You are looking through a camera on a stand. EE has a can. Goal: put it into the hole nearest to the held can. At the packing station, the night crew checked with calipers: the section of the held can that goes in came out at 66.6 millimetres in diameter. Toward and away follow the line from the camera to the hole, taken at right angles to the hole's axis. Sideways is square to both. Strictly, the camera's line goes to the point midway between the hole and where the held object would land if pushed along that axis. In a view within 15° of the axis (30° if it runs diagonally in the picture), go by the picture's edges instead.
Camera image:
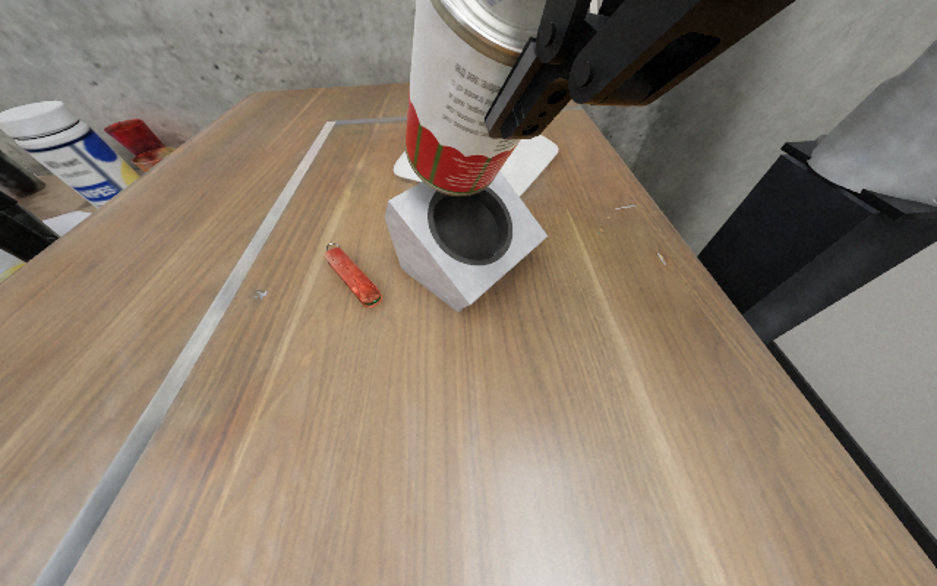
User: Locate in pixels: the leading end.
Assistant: [454, 151]
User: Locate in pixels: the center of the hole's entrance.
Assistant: [472, 221]
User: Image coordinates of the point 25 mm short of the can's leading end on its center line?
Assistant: [463, 125]
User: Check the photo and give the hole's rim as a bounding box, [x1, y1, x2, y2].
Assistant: [433, 184, 508, 260]
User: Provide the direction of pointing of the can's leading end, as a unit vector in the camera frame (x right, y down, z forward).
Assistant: [-0.27, 0.13, 0.96]
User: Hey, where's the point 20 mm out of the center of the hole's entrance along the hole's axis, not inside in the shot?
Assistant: [482, 211]
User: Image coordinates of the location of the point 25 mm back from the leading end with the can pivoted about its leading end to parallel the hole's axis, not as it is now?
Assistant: [467, 124]
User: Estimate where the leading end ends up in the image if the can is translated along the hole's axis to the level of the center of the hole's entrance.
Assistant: [436, 184]
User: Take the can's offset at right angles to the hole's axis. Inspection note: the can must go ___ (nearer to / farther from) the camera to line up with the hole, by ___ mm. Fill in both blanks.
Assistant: Nearer to, 7.0 mm
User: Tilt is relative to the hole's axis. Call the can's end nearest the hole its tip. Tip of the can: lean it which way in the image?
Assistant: Left
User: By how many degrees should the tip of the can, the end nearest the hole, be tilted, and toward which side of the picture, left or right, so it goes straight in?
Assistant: 4° to the left
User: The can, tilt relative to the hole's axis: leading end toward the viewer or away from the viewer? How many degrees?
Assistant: 7° away
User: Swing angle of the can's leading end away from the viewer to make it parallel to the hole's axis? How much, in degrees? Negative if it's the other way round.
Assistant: -7
